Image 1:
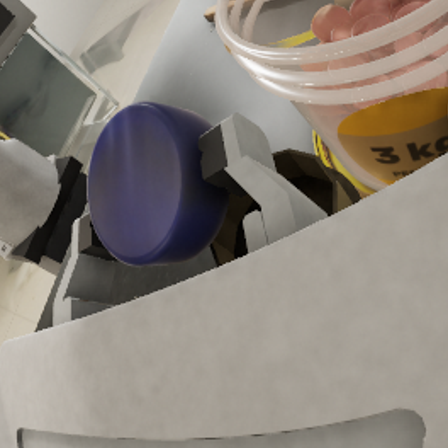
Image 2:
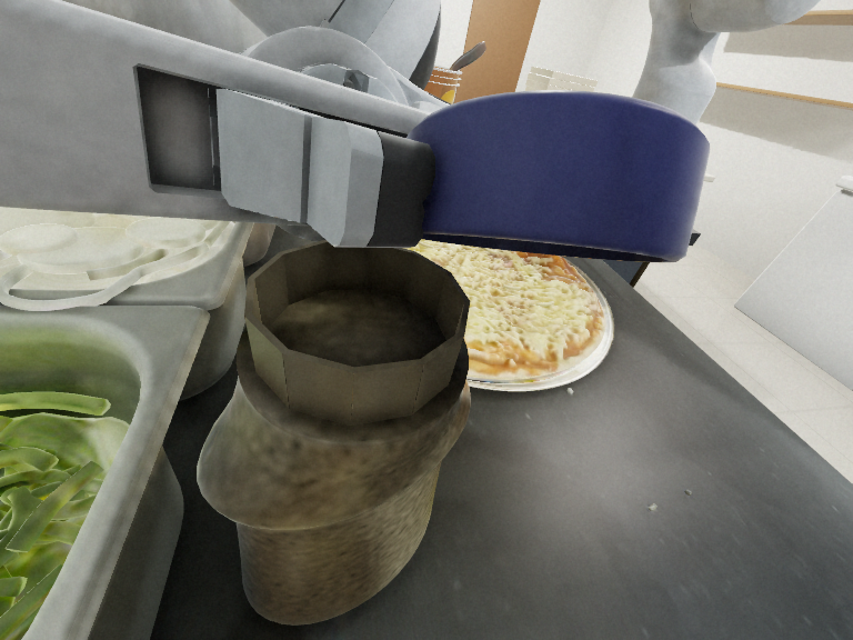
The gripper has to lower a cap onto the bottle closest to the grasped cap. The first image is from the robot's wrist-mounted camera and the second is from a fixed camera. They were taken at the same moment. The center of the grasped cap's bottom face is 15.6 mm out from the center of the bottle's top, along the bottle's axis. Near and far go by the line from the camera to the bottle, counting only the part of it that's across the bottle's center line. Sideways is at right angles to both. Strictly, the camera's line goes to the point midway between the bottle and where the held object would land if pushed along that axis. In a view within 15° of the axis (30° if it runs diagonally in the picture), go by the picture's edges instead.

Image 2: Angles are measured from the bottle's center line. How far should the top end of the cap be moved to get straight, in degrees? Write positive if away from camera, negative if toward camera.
-27°
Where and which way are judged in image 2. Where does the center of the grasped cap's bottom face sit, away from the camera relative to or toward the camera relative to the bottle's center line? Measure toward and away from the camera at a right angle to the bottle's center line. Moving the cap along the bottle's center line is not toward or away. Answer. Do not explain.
Away
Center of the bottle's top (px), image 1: (268, 211)
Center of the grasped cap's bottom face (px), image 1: (171, 185)
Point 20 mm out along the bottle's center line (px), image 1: (237, 181)
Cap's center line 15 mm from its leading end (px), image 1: (139, 183)
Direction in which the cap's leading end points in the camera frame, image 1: [0.71, 0.13, 0.69]
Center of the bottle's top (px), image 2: (365, 290)
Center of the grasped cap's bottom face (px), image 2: (525, 248)
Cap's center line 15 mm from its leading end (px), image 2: (537, 176)
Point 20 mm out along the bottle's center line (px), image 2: (371, 206)
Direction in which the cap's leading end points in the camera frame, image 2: [-0.11, 0.98, 0.19]
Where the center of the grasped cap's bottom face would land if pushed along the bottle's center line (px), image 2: (503, 304)
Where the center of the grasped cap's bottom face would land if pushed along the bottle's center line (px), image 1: (196, 205)
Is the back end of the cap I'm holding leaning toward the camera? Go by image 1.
Yes.
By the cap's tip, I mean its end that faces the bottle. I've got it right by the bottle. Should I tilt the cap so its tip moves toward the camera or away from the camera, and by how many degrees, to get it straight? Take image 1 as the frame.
Tip toward the camera, 14°
